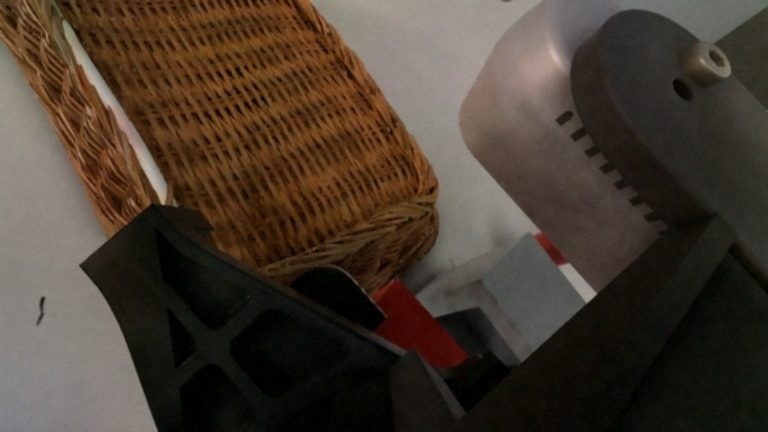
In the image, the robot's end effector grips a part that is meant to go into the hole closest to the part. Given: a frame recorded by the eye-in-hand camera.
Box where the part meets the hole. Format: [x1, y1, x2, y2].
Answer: [170, 42, 560, 432]
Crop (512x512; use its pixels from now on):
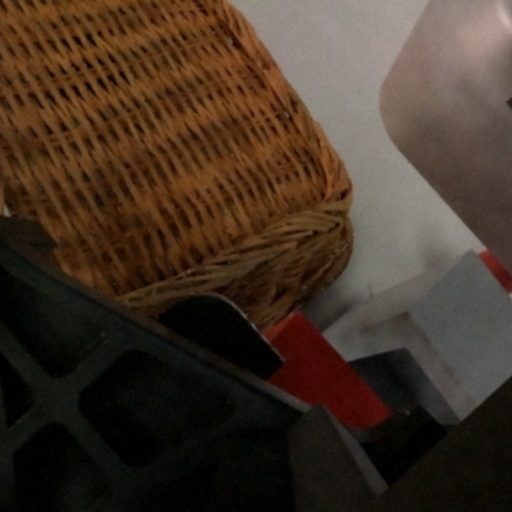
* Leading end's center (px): (308, 379)
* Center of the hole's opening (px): (406, 407)
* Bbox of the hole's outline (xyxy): [340, 346, 494, 465]
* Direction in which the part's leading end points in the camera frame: [0.54, -0.47, 0.70]
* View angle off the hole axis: 61°
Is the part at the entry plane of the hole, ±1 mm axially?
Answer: No
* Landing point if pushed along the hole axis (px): (356, 334)
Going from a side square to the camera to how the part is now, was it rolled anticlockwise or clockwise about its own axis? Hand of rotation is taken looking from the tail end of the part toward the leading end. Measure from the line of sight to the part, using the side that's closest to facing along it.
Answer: Clockwise
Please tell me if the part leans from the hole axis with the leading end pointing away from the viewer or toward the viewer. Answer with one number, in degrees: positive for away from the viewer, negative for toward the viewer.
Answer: 10
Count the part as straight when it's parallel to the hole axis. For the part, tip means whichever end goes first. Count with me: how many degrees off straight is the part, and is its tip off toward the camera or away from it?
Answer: 10 degrees, away from the camera.
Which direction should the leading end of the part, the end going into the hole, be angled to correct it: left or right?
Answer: right
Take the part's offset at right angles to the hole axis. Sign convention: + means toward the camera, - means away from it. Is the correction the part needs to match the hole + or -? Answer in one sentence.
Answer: The correction is -.
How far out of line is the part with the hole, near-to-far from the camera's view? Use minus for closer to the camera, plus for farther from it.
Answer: -12.8 mm
